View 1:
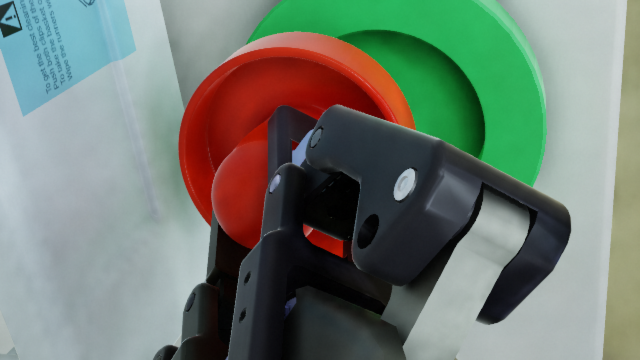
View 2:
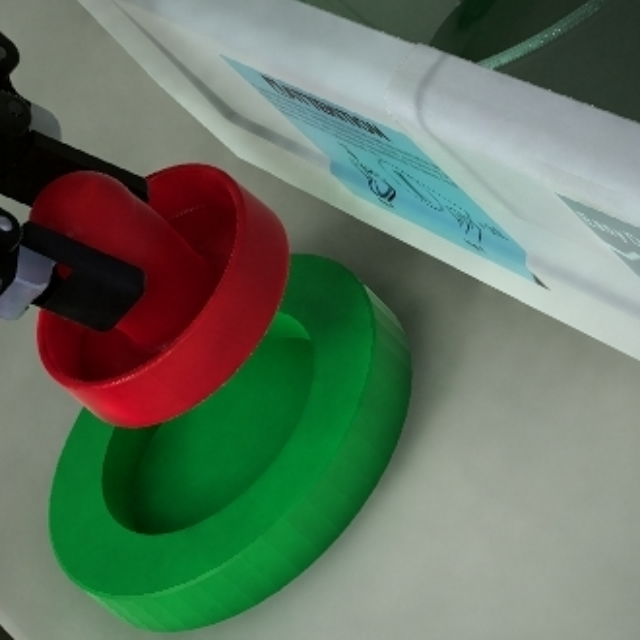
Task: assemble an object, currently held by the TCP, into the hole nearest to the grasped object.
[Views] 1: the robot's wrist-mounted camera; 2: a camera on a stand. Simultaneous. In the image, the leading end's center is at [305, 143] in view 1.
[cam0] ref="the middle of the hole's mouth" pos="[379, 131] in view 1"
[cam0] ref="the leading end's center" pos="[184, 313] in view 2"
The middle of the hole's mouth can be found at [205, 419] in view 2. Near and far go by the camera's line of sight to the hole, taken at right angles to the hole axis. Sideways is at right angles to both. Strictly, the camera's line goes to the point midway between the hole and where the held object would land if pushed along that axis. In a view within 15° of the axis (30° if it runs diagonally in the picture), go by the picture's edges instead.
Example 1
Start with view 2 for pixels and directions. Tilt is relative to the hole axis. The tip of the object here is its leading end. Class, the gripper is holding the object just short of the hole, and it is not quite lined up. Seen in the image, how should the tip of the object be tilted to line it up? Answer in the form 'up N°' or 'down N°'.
down 2°
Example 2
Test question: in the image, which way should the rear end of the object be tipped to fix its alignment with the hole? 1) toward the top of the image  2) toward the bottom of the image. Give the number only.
1
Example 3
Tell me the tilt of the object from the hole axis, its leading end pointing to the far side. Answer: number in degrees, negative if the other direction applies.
3
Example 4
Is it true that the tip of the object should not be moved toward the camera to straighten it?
No
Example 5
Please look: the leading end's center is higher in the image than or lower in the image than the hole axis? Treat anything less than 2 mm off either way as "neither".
higher
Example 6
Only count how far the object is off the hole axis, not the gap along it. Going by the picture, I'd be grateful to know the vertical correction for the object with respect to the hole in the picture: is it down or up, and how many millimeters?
Down, 18.1 mm
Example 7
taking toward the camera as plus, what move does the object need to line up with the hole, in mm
-9.2 mm
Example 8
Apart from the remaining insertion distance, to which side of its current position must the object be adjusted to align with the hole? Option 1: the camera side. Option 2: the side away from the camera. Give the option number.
2
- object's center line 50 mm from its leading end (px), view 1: [260, 206]
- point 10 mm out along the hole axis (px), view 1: [374, 142]
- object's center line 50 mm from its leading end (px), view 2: [67, 213]
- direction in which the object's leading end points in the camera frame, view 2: [0.60, 0.53, 0.60]
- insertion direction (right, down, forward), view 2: [0.60, 0.58, 0.55]
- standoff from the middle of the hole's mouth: 35.5 mm
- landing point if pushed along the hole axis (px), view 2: [261, 385]
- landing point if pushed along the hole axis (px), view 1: [331, 106]
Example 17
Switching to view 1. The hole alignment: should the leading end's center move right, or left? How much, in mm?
right, 20.2 mm
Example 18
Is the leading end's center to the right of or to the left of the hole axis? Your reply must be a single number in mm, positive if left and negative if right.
20.2
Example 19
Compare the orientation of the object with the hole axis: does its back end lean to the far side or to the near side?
near side
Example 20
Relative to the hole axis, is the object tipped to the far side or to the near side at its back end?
near side
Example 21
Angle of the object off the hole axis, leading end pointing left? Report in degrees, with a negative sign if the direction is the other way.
0
